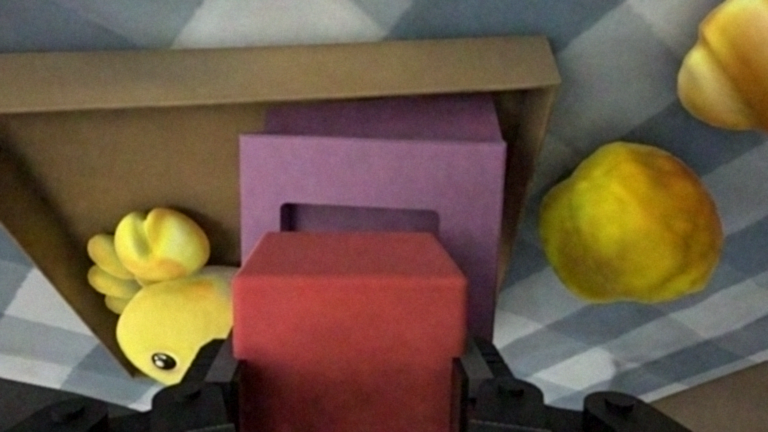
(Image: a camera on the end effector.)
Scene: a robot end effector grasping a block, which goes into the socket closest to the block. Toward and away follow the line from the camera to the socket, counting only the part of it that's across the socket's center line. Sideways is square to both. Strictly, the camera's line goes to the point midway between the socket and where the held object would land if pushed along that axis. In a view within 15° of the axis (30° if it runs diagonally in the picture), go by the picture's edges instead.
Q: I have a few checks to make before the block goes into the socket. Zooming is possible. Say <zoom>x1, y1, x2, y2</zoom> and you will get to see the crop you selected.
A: <zoom>190, 52, 570, 432</zoom>
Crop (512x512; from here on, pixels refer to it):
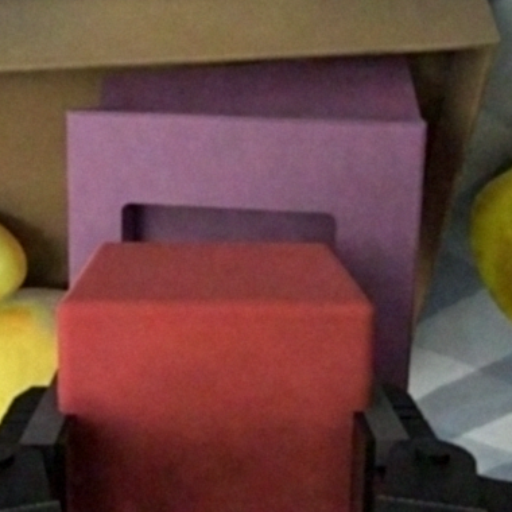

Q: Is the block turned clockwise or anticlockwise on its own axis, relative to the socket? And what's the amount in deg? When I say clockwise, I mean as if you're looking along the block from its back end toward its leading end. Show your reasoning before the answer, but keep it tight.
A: Across its leading end, its midline runs from (99, 353) to (324, 352)
Matched to the socket, that would run from (99, 352) to (324, 353)
So it's rolled about 0°
=> 0°

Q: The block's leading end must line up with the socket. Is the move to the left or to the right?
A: left

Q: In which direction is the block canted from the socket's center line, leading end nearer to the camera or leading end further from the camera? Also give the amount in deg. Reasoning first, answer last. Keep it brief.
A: Leading end at (213, 353)
50 mm back along its center line: (215, 458)
If it were straight, that would be at (152, 461)
The difference has a component of 30.6 px nearer to the camera
At about 5.66 px/mm, that's 30.6 / 5.66 = 5.4 mm
Its back end leans asin(5.4 / 50) = 6° that way, so its leading end points further from the camera
=> 6° further

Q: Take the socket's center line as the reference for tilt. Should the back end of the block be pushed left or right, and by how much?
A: Left, 10°

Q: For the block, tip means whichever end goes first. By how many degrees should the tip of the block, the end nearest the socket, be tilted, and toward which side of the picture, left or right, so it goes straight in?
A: 10° to the right

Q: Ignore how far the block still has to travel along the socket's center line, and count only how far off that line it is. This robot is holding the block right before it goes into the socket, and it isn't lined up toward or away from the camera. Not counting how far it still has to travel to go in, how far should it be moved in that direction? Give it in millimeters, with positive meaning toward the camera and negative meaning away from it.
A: +3.4 mm

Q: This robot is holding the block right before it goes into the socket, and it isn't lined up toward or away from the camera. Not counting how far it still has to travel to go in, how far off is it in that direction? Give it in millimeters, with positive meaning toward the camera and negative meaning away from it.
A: -3.4 mm

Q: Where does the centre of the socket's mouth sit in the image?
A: (224, 314)

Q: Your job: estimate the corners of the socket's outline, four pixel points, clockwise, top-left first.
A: (120, 202), (336, 213), (327, 424), (121, 407)

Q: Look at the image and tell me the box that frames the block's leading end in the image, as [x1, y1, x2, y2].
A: [97, 240, 328, 460]

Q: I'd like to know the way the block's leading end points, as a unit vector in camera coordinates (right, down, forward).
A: [-0.07, -0.18, 0.98]

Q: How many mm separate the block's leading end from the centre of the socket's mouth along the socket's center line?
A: 15.6 mm

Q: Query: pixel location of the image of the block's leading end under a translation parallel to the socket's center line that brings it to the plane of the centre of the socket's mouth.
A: (225, 330)

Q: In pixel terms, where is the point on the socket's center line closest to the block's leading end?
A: (212, 335)
